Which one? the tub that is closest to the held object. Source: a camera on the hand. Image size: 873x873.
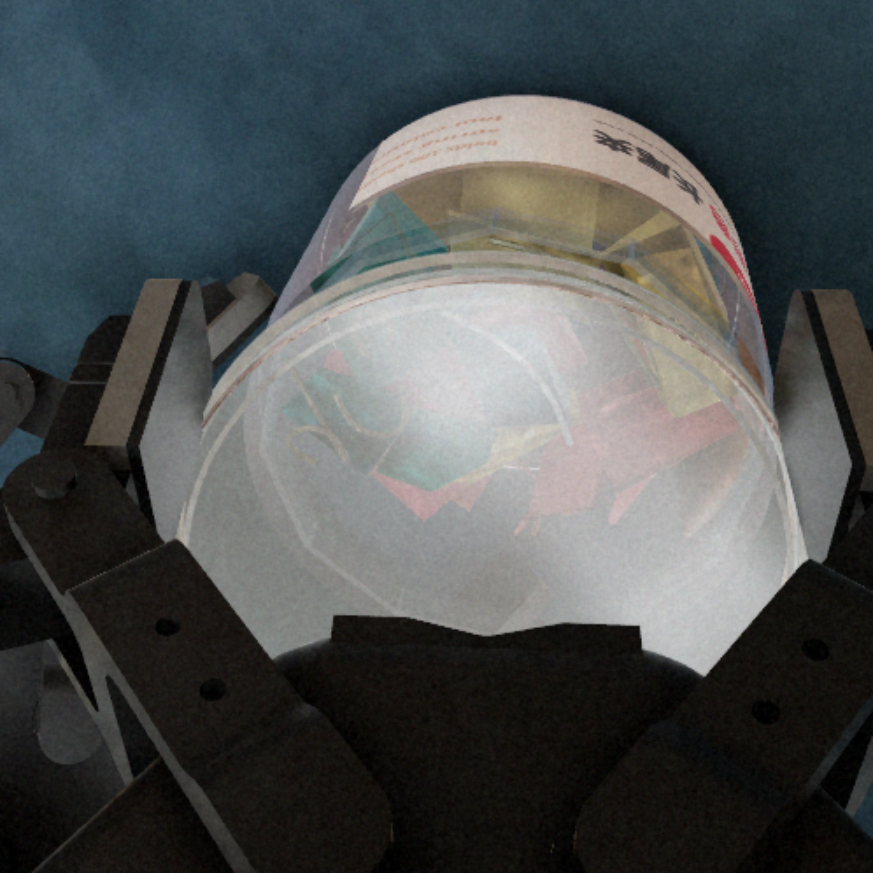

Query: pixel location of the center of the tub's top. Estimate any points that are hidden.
(503, 454)

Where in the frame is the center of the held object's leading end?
(482, 547)

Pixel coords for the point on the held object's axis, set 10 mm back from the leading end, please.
(483, 580)

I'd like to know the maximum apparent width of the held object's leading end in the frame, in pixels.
625 px

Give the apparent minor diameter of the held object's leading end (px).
543 px

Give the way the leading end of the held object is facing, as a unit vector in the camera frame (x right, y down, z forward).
[0.05, -0.38, 0.92]

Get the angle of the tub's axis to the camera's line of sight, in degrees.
35 degrees

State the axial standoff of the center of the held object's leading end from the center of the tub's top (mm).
31.2 mm

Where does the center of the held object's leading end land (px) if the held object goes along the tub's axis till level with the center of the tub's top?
(497, 437)

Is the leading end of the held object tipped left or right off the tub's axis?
Left

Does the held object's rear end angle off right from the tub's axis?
Yes

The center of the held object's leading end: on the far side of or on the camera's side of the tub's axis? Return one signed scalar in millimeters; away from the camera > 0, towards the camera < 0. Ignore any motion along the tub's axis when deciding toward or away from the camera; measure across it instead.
-3.6

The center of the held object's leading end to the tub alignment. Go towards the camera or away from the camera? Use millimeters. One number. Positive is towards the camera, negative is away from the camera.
-3.6

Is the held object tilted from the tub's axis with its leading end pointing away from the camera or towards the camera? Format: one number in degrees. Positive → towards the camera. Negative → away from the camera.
-10
